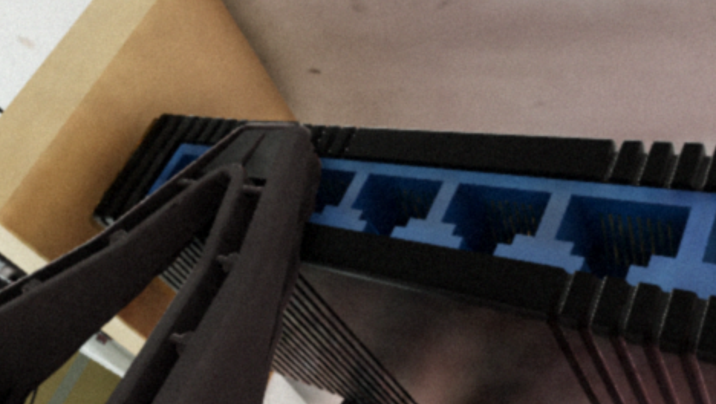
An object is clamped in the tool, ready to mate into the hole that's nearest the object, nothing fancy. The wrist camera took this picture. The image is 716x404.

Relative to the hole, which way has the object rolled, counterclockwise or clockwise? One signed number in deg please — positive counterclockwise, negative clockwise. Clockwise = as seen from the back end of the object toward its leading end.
0

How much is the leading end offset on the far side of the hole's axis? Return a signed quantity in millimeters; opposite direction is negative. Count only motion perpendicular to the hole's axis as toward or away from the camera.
-6

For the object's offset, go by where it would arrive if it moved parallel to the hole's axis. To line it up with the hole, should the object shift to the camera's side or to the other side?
the other side

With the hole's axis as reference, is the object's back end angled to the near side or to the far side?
near side

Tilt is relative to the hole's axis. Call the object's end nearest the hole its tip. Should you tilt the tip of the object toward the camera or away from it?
toward

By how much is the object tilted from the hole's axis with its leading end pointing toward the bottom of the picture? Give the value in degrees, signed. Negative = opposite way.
0
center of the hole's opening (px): (201, 249)
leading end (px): (215, 251)
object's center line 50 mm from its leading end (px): (400, 298)
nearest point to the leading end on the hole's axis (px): (230, 257)
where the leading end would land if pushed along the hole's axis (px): (186, 244)
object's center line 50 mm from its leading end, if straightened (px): (413, 303)
